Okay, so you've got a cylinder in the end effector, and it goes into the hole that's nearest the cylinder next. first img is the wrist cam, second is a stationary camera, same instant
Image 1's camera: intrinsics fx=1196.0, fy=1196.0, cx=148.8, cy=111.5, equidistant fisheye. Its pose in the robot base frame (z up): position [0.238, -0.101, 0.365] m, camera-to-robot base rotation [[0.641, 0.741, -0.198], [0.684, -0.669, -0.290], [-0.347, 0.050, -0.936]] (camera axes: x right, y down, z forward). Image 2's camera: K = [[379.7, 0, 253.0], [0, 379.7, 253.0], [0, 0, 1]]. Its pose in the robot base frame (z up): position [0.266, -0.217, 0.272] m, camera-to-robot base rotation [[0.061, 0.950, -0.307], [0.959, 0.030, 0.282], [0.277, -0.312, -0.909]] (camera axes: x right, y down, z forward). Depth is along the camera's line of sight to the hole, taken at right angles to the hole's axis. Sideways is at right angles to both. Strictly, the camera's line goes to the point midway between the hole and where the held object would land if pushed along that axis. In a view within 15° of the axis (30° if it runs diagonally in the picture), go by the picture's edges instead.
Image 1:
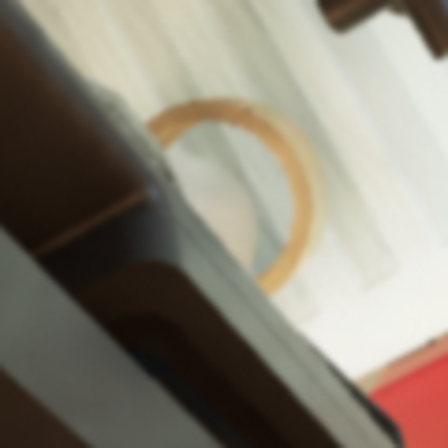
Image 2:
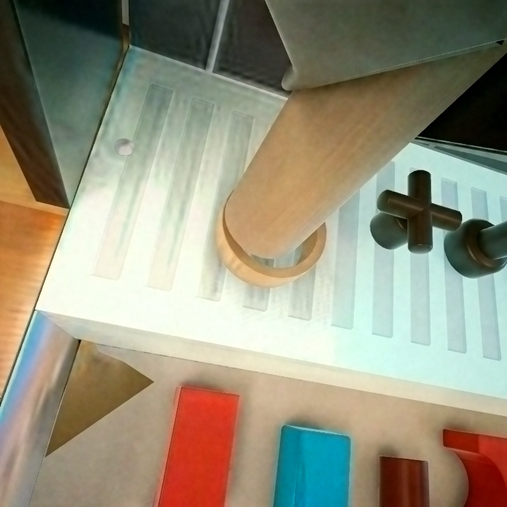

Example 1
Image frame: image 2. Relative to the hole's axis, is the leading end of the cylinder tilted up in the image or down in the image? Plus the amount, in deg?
Down, 7°
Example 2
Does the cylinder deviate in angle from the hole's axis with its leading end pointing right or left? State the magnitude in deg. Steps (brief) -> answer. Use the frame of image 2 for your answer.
Leading end at (263, 221)
50 mm back along its center line: (345, 120)
If it were straight, that would be at (329, 137)
The difference has a component of 19.8 px right
At about 3.89 px/mm, that's 19.8 / 3.89 = 5.1 mm
Its back end leans asin(5.1 / 50) = 6° that way, so its leading end points left
Final answer: Left, 6°
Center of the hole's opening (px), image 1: (208, 207)
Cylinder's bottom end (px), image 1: (182, 233)
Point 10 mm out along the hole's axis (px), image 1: (192, 214)
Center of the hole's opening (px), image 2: (276, 224)
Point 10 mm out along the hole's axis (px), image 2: (286, 213)
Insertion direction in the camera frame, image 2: [-0.28, 0.31, 0.91]
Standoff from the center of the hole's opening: 3.6 mm
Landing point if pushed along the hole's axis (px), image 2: (260, 225)
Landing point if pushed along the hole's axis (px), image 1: (188, 230)
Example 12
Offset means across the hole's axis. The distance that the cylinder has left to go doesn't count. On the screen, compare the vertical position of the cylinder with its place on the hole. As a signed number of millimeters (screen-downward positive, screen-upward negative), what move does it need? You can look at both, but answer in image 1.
-2.4 mm
